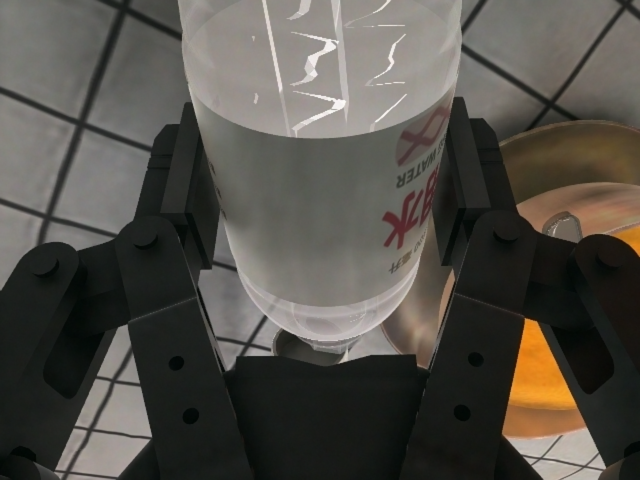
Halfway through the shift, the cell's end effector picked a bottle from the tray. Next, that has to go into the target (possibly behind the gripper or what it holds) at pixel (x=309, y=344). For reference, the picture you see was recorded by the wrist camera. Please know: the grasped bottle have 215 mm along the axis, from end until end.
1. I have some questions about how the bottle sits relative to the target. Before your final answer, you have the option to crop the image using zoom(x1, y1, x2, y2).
zoom(210, 140, 500, 430)
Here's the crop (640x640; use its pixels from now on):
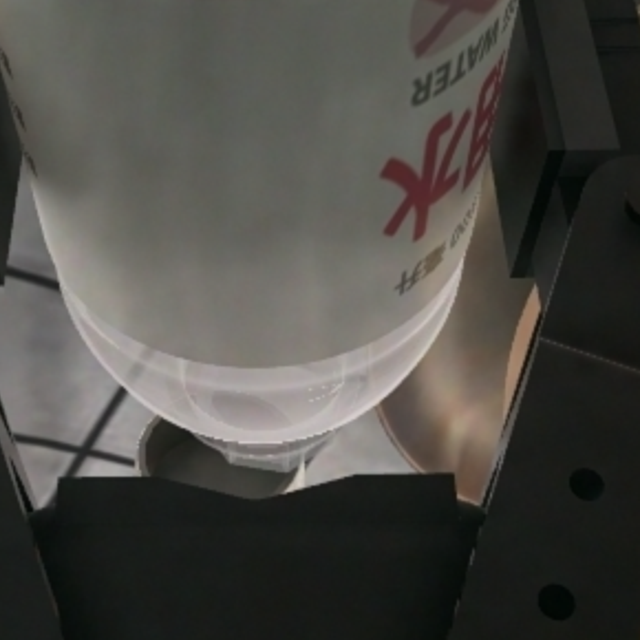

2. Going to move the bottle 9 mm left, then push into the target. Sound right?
Not yet. Swing the bottle's back end 13° away from the camera, pivoting on its leading end. Then make that move, and guide it straight in.

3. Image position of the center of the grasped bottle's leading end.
(270, 407)

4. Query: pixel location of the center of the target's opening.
(219, 450)

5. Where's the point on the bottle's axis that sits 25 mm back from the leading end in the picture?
(268, 323)

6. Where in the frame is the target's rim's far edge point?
(218, 395)

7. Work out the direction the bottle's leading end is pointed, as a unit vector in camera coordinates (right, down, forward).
[0.03, 0.63, 0.78]

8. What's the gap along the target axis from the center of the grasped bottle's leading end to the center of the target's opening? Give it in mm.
11 mm

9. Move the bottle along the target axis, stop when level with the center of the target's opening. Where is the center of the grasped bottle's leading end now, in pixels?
(270, 451)

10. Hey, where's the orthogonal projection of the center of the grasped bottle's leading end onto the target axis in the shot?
(217, 406)
